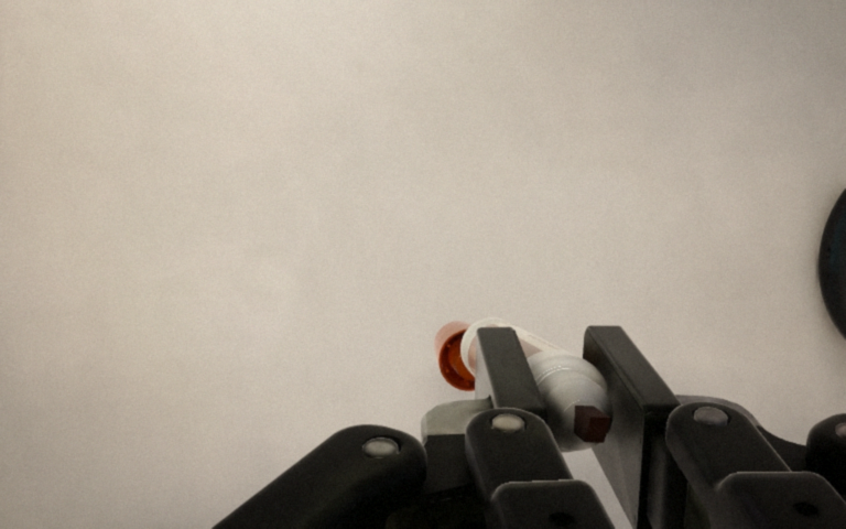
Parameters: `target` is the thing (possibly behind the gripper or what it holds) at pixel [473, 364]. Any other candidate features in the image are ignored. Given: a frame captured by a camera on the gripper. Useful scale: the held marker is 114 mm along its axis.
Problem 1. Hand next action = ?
Tilt the held marker's rear end 3.2° right and 5.3° down in the image, pivoting on its leading end. Move the held marker 5 mm left and 5 mm down in the image. Then slide it straight on.
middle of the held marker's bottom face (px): (491,348)
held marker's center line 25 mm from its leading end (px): (505,359)
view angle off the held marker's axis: 10.2°
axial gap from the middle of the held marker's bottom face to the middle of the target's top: 2 mm
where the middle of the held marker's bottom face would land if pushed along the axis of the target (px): (490,347)
